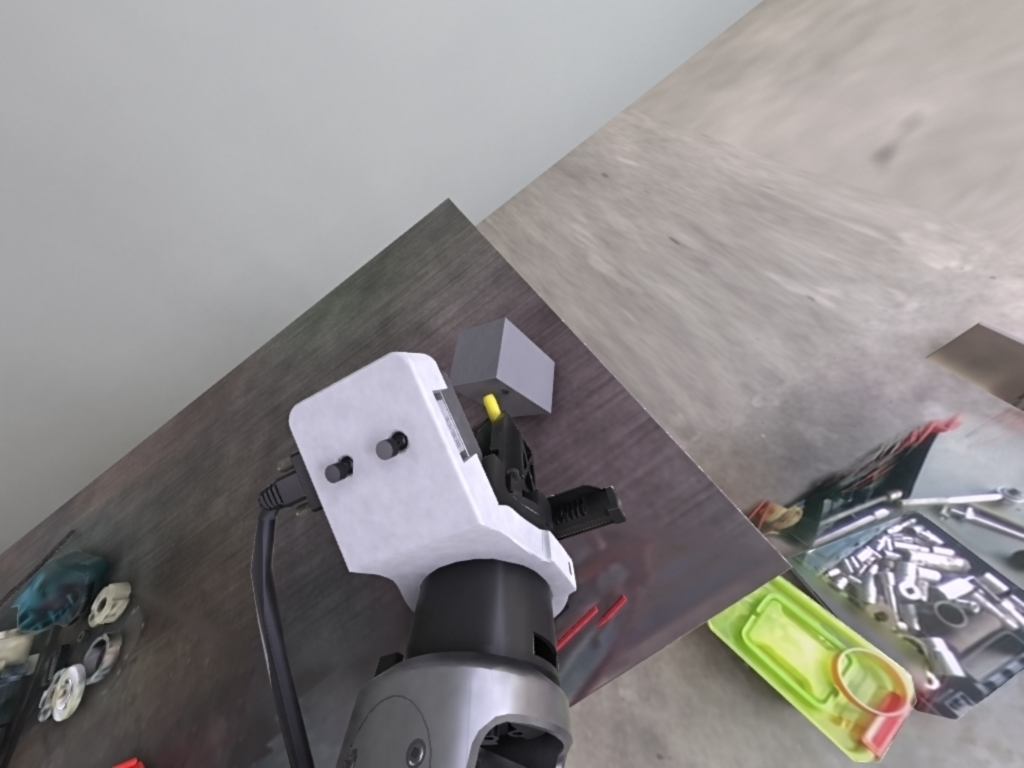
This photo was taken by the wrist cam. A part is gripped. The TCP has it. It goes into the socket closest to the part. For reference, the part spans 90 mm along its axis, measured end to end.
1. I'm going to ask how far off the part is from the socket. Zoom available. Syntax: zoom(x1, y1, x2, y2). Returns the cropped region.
zoom(450, 340, 550, 440)
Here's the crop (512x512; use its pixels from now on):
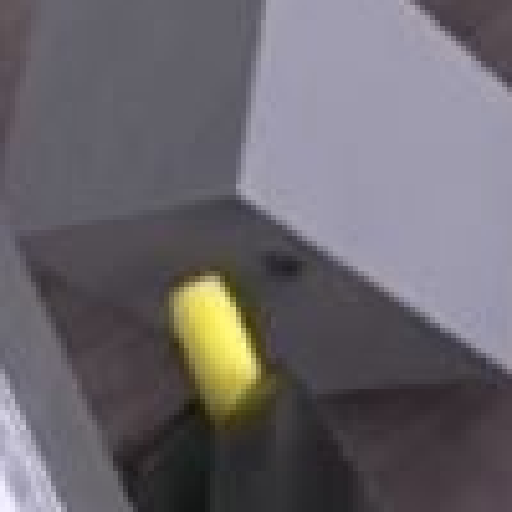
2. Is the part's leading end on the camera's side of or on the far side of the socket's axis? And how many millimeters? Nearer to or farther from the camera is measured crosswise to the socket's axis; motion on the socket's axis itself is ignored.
Far side, 3.0 mm
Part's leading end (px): (194, 287)
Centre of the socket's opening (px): (269, 265)
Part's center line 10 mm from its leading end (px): (220, 356)
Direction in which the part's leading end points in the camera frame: [-0.37, -0.91, 0.18]
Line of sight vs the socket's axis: 69 deg
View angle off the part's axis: 80 deg
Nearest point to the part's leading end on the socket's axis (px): (266, 290)
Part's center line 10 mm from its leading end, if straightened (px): (182, 357)
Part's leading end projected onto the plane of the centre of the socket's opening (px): (197, 262)
